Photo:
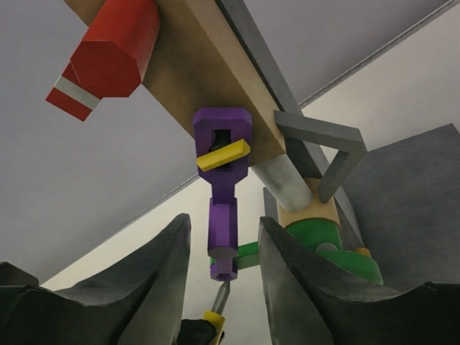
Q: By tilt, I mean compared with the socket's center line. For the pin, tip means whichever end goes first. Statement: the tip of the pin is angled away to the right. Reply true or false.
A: true
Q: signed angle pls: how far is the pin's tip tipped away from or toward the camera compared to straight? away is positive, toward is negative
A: -7°
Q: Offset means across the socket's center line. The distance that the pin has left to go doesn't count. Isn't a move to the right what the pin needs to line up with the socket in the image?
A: No
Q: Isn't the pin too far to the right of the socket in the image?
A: Yes
